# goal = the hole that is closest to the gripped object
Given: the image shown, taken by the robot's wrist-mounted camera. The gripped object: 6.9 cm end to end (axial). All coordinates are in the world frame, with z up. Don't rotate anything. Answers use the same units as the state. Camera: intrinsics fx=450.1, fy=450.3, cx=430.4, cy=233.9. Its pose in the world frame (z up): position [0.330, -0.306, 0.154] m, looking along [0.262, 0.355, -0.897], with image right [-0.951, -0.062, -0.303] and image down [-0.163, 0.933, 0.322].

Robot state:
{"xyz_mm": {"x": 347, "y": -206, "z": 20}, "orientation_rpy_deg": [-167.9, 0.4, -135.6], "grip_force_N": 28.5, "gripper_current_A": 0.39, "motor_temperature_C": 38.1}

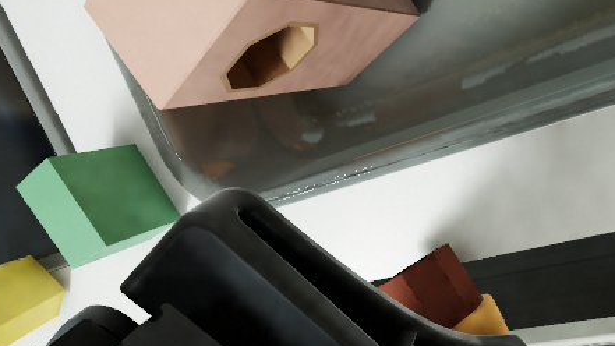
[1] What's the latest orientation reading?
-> [-167.9, 0.4, -135.6]
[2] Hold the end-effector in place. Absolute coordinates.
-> {"x": 347, "y": -206, "z": 20}
